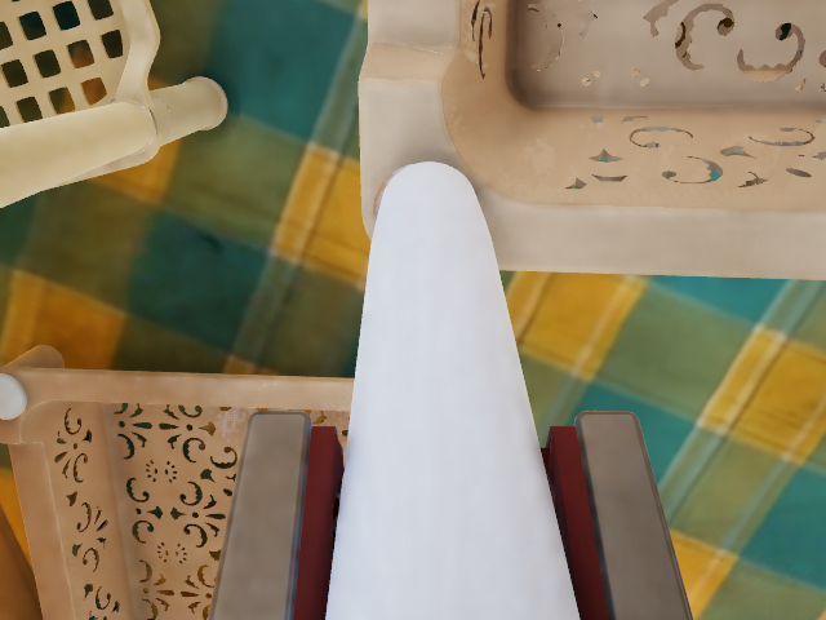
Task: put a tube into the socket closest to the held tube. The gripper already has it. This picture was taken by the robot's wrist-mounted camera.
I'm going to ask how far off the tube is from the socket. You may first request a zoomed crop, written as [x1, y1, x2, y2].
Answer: [240, 80, 610, 450]
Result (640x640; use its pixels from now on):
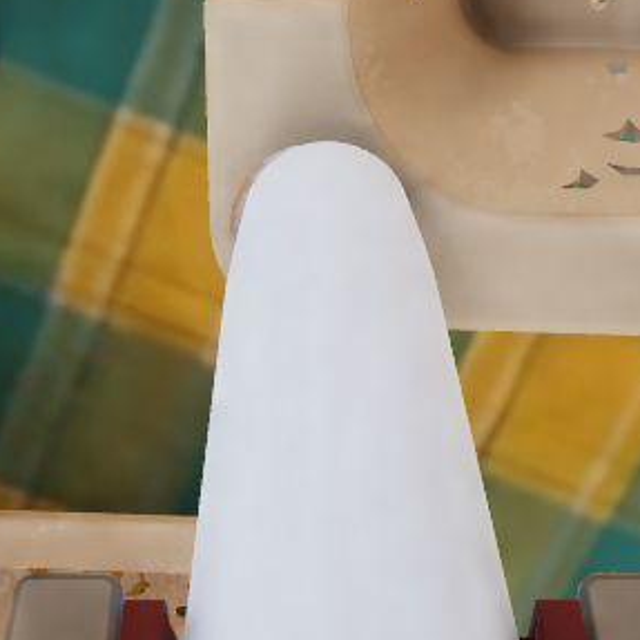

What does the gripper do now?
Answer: Tilt the tube's rear end 6 degrees to the left and 8 degrees toward the top of the picture, pivoting on its leading end. Shift the tube 1.7 mm to the left and 2.3 mm toward the bottom of the picture. Then slide it straight in.

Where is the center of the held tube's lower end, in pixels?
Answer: (326, 220)

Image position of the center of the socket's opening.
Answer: (314, 229)

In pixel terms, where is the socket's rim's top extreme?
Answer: (314, 142)

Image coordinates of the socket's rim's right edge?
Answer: (401, 231)

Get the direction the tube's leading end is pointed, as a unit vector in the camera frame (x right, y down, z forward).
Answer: [0.00, -0.46, 0.89]

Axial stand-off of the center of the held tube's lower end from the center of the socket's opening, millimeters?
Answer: Can't tell exactly from nearly end-on: roughly 4 to 19 mm. A look from the side would settle it.

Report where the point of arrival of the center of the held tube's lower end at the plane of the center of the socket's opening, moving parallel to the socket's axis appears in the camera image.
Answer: (332, 206)

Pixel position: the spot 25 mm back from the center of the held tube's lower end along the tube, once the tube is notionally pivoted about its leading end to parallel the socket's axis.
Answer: (296, 296)
